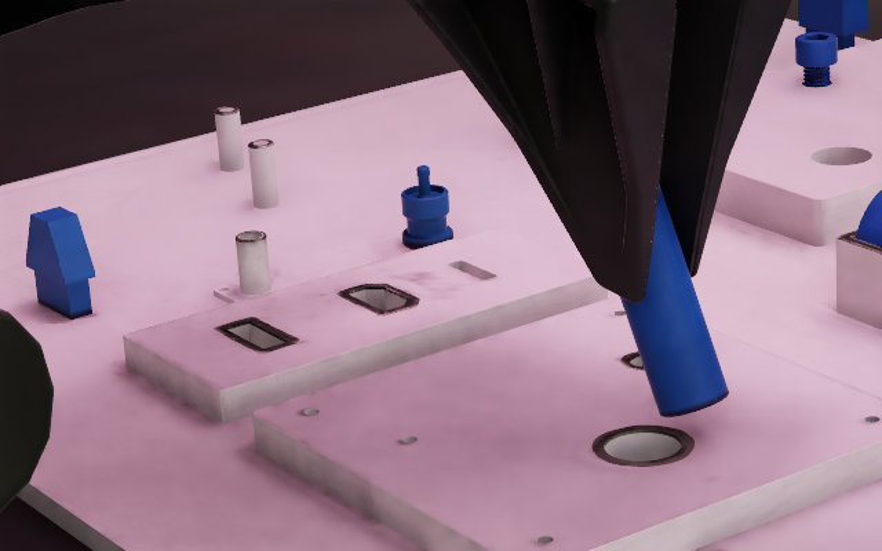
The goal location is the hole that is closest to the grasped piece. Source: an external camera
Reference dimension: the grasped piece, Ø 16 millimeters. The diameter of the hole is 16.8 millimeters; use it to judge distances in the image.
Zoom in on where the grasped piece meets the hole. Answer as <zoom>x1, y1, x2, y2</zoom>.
<zoom>520, 200, 840, 520</zoom>
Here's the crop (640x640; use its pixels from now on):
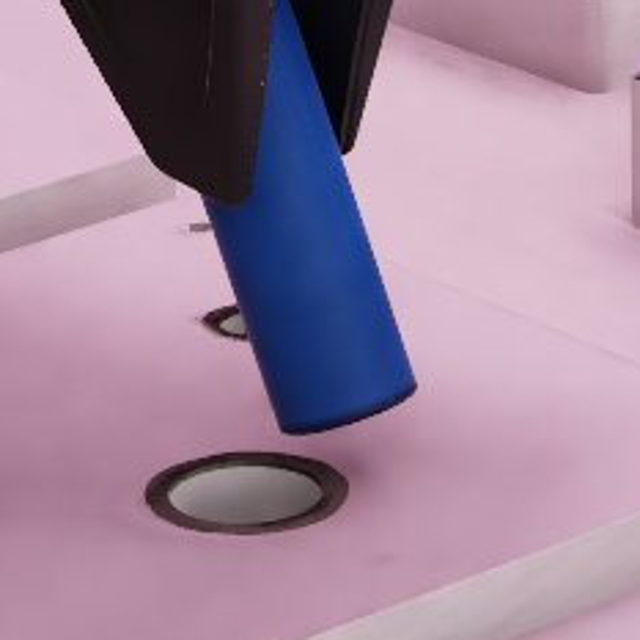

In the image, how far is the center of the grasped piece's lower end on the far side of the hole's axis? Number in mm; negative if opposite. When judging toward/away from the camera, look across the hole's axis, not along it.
5.2

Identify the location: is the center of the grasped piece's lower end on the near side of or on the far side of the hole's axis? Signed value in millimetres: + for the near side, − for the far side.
-5.2

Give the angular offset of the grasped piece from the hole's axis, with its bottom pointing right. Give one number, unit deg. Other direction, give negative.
16

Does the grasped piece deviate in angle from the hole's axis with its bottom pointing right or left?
Right

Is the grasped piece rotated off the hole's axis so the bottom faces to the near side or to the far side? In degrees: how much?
13° to the near side

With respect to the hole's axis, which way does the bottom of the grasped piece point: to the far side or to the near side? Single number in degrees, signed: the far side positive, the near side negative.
-13
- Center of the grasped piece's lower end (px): (350, 412)
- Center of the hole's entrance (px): (245, 491)
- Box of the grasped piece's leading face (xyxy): [281, 386, 419, 438]
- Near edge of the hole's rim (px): (246, 523)
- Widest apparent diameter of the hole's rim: 154 px
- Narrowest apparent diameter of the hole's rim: 62 px
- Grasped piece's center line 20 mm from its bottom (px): (292, 240)
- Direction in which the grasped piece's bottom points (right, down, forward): [0.32, 0.94, 0.09]
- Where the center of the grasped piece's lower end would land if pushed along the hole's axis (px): (352, 468)
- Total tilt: 21°
